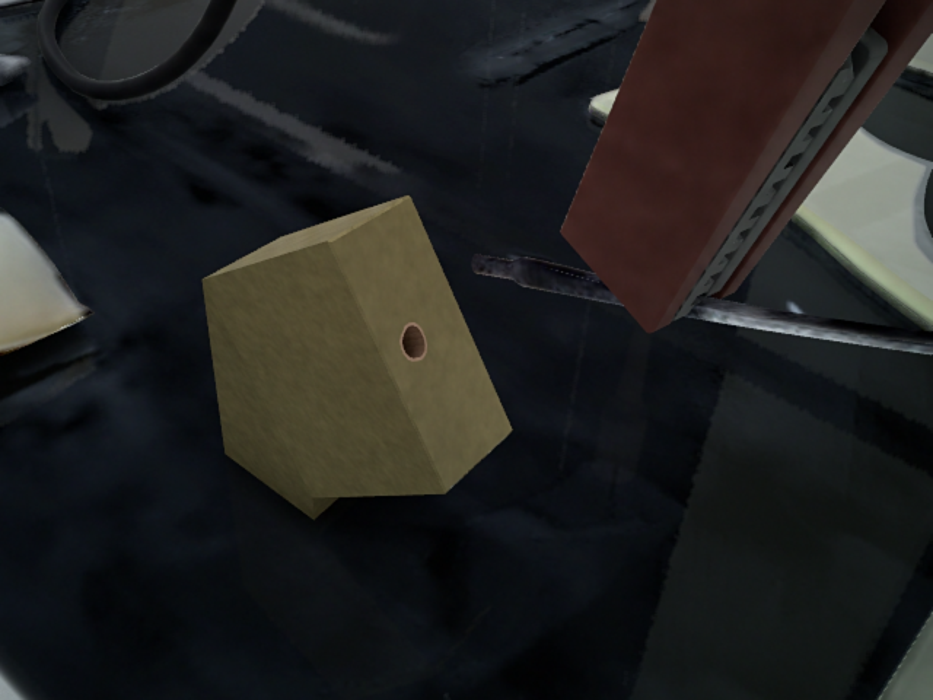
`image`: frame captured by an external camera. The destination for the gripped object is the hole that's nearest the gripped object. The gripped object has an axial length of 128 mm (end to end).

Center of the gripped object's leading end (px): (474, 263)
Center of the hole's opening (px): (413, 342)
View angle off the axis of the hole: 44°
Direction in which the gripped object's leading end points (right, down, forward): [-0.72, -0.18, 0.67]
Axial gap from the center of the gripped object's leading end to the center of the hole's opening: 14 mm
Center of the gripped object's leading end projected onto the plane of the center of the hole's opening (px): (415, 278)
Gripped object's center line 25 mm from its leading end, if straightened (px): (604, 231)
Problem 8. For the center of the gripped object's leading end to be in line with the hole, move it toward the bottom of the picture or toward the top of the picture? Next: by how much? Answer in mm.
Down, 10 mm
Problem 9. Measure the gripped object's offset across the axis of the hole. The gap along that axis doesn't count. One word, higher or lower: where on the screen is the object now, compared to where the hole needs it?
higher
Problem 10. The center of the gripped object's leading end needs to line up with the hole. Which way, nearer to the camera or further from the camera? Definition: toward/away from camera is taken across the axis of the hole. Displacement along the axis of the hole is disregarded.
Nearer
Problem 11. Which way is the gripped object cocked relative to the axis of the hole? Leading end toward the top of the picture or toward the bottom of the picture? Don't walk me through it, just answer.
Up
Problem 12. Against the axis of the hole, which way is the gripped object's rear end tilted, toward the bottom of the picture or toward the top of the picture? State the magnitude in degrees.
Down, 17°
